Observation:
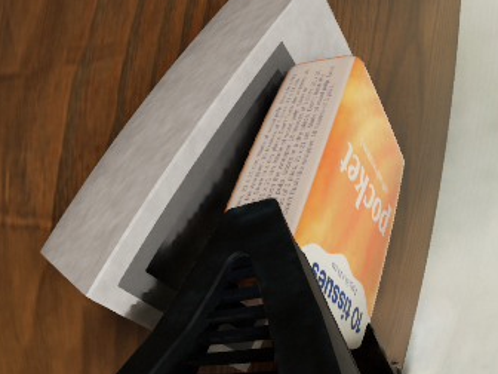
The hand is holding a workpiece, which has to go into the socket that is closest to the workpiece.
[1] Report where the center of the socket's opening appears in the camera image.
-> (261, 209)
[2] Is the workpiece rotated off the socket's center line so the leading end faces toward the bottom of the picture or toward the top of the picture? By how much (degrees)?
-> down, 11°
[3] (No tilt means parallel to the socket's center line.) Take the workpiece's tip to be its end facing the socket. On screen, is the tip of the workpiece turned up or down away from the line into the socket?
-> down
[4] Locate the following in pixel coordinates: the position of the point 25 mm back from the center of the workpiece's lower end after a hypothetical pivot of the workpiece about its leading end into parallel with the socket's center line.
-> (353, 223)
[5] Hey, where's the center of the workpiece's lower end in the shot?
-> (285, 204)
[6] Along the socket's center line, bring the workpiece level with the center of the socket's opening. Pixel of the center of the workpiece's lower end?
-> (263, 198)
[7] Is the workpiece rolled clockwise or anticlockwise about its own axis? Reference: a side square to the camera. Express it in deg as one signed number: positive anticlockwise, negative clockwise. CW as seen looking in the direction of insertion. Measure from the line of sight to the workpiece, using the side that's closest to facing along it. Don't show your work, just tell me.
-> -31
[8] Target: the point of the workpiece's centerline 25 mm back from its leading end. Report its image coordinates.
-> (359, 207)
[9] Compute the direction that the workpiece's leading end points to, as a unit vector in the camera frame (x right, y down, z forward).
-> [-0.86, -0.01, 0.51]
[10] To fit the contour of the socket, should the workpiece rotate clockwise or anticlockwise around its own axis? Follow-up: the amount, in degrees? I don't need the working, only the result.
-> 0°
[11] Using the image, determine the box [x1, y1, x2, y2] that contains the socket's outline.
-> [143, 67, 339, 334]
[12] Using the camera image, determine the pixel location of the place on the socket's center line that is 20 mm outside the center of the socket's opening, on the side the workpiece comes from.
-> (309, 224)
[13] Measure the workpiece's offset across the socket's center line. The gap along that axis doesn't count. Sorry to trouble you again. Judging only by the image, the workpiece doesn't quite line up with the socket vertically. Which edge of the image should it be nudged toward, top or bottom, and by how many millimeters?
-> Bottom, 3.7 mm
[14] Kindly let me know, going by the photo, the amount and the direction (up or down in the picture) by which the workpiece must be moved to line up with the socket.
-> Down, 3.7 mm
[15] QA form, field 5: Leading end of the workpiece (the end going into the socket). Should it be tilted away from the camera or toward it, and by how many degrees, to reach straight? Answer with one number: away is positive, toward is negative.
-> 4°
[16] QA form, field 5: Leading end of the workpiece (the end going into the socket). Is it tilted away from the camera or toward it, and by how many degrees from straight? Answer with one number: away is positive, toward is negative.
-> -4°
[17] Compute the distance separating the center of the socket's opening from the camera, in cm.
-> 14.2 cm
